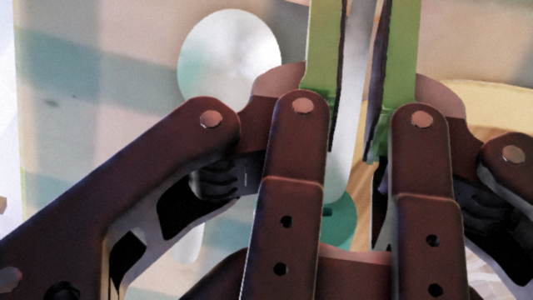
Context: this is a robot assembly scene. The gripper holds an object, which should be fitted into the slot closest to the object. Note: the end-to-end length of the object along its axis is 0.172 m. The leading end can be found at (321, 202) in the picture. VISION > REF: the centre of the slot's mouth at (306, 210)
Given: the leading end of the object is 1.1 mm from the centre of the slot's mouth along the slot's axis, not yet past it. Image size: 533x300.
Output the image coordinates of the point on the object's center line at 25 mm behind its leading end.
(329, 161)

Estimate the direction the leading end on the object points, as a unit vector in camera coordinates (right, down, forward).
[-0.05, 0.63, 0.77]

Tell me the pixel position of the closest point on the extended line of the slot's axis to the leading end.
(306, 208)

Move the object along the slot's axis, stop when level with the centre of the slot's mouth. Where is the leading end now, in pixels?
(320, 204)

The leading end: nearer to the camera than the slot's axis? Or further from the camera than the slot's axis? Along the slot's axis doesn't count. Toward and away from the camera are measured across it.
further

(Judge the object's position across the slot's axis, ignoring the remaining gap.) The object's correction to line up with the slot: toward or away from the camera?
Toward

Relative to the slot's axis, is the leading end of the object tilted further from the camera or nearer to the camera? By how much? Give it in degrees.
further, 4.7 degrees

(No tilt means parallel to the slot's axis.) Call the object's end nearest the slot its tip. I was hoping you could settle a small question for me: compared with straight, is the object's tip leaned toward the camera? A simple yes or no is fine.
No
